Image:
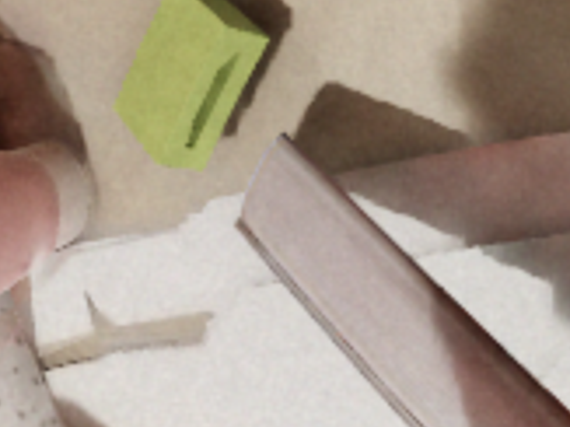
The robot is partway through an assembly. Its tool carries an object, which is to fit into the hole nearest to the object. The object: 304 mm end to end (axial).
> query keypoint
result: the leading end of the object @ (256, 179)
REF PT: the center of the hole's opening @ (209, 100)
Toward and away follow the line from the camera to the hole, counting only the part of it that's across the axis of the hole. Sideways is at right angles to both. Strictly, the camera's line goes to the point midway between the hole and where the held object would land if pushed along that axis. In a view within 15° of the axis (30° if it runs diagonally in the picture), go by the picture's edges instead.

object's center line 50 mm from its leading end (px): (351, 282)
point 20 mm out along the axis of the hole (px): (241, 132)
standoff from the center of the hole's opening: 29 mm
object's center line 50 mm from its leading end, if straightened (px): (355, 284)
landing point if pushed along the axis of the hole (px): (210, 129)

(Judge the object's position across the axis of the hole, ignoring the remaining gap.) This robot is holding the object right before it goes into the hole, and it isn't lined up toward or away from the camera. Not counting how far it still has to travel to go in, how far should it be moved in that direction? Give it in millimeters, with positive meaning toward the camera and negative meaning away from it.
+9 mm

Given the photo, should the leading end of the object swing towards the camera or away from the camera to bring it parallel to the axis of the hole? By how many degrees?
towards, 2°

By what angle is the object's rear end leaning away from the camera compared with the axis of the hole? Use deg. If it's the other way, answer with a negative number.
-2
